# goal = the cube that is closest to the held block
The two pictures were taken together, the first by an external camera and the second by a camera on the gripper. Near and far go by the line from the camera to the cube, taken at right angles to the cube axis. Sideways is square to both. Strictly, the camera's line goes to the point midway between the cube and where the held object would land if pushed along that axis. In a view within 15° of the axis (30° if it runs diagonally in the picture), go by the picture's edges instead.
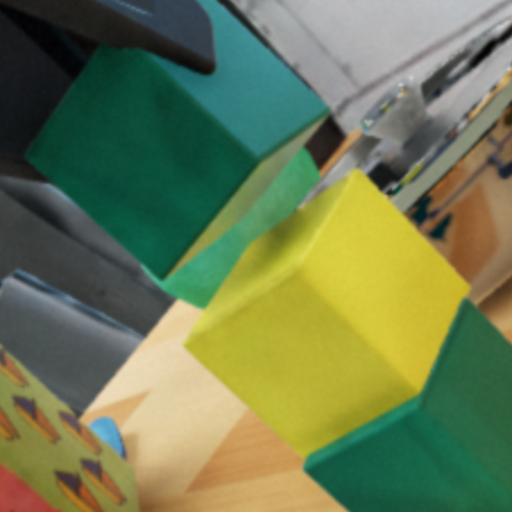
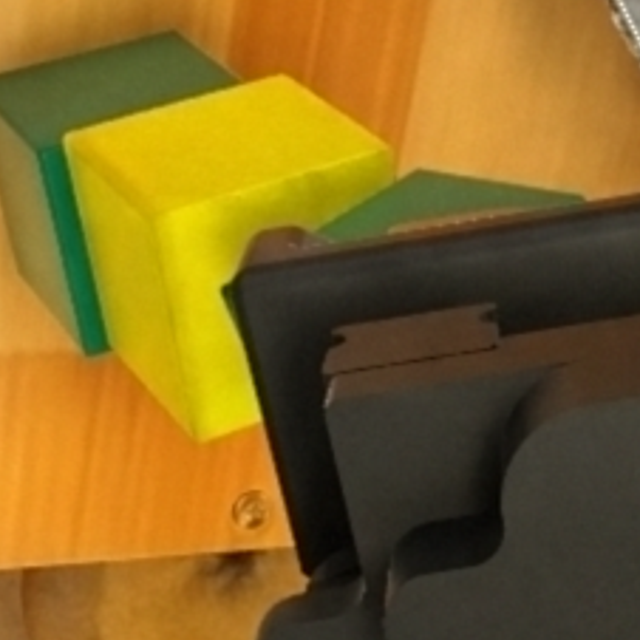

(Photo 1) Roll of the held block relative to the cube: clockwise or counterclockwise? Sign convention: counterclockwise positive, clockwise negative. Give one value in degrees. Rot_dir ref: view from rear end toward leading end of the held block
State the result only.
9
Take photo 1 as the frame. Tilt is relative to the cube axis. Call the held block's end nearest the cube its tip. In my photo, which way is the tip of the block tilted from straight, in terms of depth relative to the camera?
Toward the camera
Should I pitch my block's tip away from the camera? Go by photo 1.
Yes.
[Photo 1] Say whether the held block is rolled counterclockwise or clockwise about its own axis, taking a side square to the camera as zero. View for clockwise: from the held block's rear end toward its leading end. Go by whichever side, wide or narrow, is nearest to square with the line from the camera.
Clockwise
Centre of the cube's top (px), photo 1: (269, 254)
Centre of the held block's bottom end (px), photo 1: (249, 195)
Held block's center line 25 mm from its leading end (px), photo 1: (133, 86)
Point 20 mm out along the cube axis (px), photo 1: (178, 166)
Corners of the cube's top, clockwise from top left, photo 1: (247, 242), (357, 163), (294, 268), (178, 347)
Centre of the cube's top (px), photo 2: (295, 298)
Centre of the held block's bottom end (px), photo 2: (363, 336)
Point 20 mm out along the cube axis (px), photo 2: (373, 369)
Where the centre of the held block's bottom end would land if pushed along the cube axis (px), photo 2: (330, 306)
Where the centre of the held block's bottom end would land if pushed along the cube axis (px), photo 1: (287, 232)
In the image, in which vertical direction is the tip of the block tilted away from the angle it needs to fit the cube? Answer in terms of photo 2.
Down
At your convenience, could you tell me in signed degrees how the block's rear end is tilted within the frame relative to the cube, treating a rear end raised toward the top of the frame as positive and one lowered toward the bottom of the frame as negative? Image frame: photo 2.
+15°
